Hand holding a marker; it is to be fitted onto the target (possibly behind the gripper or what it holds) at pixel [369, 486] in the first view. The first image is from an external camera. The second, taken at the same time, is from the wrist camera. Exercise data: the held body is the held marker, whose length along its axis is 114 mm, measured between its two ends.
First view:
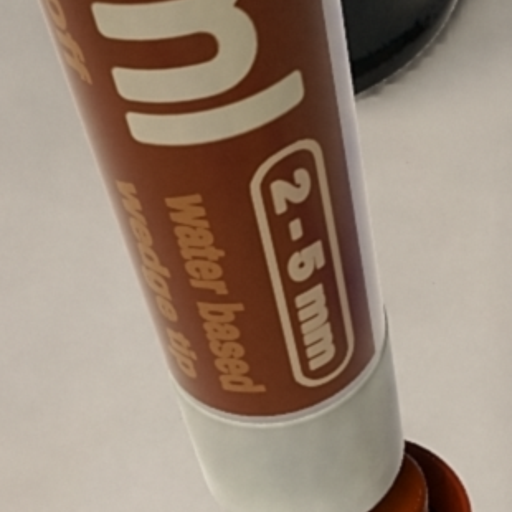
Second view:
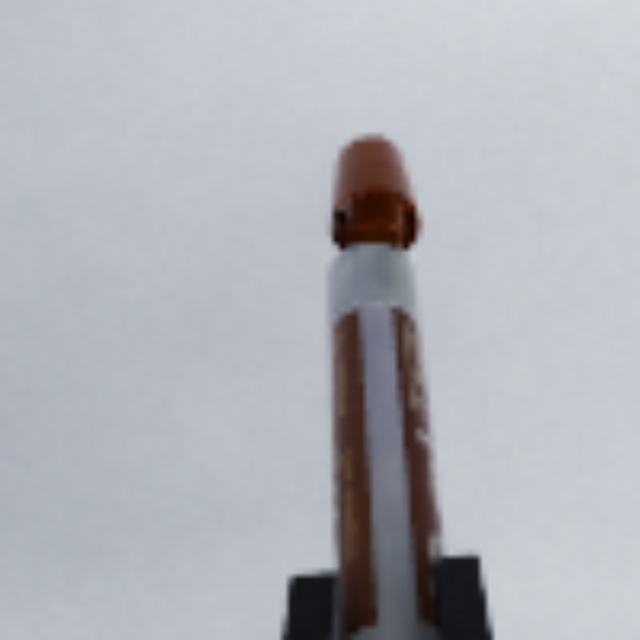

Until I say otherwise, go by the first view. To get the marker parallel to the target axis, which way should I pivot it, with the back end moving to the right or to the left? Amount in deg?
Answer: 4° right
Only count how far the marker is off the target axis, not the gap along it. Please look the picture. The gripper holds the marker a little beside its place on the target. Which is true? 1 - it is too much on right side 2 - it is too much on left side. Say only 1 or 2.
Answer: 2
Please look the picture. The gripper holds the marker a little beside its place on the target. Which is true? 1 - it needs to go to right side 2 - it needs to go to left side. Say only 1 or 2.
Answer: 1
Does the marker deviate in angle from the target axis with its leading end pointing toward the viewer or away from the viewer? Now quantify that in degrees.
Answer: 1° toward
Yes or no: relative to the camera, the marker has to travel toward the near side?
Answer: Yes
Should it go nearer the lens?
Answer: Yes
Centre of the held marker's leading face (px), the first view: [302, 451]
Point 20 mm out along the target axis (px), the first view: [362, 346]
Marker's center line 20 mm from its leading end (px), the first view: [266, 303]
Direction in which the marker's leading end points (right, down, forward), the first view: [0.20, 0.55, 0.81]
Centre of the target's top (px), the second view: [376, 242]
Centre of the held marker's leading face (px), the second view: [371, 276]
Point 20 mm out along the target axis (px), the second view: [382, 307]
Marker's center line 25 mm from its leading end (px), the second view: [377, 369]
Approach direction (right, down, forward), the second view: [-0.09, -0.61, 0.79]
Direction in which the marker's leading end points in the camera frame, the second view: [-0.08, -0.66, 0.74]
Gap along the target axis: 3.3 mm
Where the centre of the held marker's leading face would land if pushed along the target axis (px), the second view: [370, 265]
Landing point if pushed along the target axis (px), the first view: [304, 471]
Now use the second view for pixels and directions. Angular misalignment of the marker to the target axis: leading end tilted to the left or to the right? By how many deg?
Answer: 1° right
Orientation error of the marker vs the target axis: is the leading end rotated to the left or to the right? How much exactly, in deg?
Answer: 1° right
